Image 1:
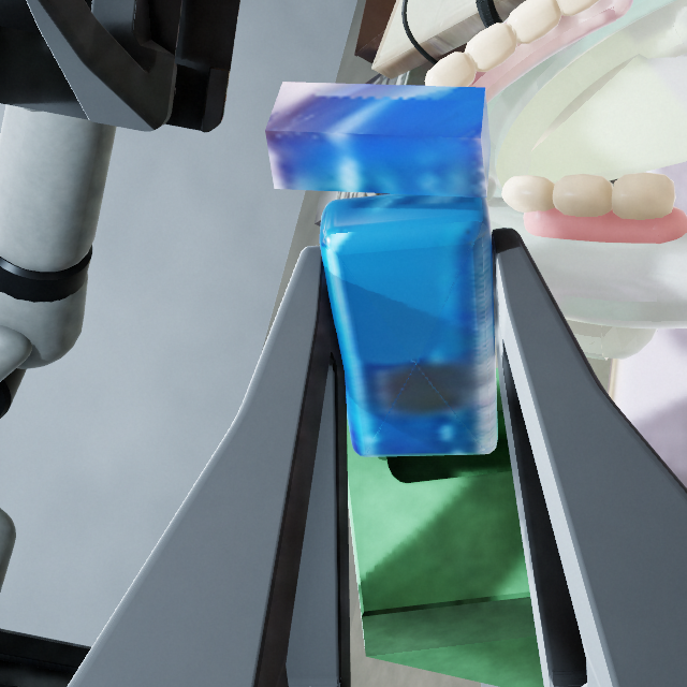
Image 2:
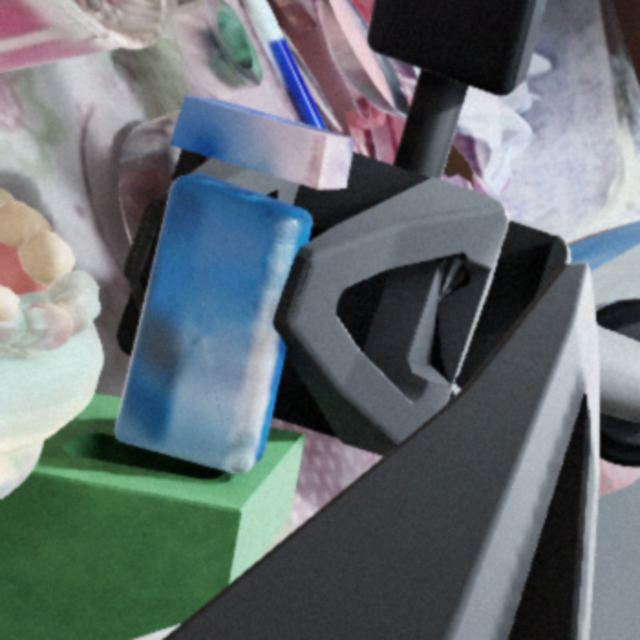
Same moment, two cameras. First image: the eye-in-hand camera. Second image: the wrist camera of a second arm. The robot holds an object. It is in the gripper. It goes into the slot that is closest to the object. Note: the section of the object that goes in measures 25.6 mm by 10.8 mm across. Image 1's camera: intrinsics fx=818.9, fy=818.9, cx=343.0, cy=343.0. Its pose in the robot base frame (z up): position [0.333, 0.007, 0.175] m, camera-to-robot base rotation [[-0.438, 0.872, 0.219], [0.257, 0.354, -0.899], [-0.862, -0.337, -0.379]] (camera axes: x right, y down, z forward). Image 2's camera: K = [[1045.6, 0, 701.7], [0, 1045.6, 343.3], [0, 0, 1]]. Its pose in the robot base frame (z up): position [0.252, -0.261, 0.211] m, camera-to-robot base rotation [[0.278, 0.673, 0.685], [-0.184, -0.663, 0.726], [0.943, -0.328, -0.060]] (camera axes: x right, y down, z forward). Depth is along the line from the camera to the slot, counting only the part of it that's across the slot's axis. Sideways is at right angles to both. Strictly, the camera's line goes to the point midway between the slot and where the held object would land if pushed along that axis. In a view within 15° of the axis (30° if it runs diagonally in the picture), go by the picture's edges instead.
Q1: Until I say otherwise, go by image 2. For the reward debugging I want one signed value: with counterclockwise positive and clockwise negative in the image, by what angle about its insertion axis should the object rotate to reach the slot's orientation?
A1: 8°
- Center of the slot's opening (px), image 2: (150, 455)
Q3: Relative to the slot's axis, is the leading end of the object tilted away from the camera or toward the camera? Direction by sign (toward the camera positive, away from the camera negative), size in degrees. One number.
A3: -1
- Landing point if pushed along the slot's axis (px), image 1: (423, 443)
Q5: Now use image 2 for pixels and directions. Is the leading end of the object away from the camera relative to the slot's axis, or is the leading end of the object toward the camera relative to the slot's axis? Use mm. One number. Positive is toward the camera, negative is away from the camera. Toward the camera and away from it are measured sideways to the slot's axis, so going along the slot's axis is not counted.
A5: +3.2
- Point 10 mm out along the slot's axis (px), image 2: (158, 405)
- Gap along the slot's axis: 2.0 mm
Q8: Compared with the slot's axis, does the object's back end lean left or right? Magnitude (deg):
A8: Right, 1°
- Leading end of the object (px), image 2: (187, 455)
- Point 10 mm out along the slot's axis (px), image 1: (465, 413)
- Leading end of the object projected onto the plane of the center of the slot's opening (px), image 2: (185, 465)
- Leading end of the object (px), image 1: (423, 437)
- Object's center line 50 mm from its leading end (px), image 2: (237, 195)
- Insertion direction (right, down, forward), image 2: [-0.25, 0.95, 0.18]
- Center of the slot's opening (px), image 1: (462, 444)
